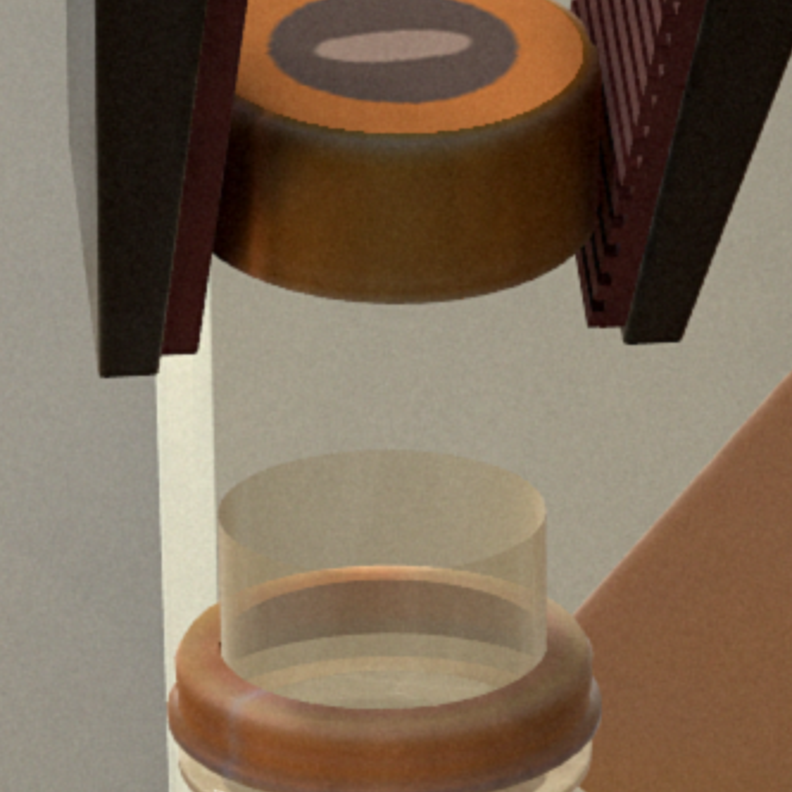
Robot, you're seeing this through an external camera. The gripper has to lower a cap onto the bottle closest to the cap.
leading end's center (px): (390, 204)
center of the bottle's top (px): (384, 642)
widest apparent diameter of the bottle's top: 416 px
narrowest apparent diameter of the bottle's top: 164 px
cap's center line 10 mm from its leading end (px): (392, 88)
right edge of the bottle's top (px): (592, 639)
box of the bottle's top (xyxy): [175, 562, 591, 726]
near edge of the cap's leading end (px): (390, 305)
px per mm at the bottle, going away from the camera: 5.0
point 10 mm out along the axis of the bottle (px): (382, 526)
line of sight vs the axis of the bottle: 67°
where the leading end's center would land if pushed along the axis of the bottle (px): (394, 650)
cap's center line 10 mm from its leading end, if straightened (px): (388, 81)
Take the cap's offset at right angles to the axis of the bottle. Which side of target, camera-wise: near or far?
Near.
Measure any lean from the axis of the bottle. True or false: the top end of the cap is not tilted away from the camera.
True
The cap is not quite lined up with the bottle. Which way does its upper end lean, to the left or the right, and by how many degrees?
To the right, 2°
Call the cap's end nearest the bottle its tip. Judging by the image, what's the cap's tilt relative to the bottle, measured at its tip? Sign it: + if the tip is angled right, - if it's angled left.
-2°
